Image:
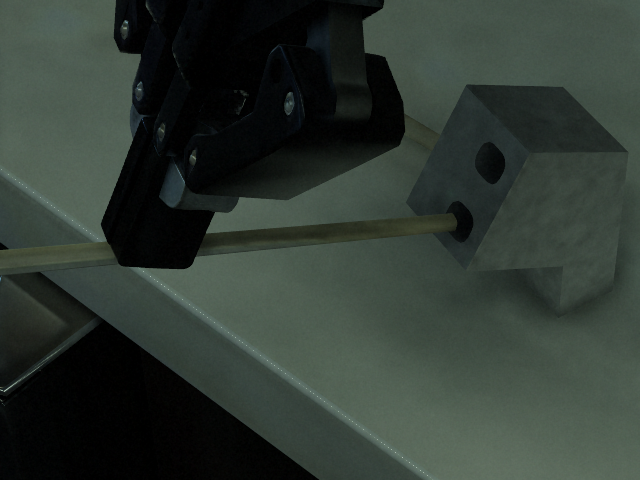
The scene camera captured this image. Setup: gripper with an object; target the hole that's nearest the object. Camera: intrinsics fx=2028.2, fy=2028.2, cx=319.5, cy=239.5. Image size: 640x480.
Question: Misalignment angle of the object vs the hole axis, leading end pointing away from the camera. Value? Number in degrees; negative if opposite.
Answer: -16.5
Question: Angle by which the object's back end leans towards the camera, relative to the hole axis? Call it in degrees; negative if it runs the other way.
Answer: -16.5
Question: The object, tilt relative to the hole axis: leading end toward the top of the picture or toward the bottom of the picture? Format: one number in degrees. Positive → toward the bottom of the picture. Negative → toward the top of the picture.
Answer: -2.7
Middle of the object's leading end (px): (452, 222)
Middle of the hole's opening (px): (458, 221)
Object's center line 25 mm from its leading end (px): (372, 229)
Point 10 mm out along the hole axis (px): (432, 222)
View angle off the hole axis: 46.1°
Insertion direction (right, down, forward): [0.77, -0.03, 0.64]
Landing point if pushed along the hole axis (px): (459, 221)
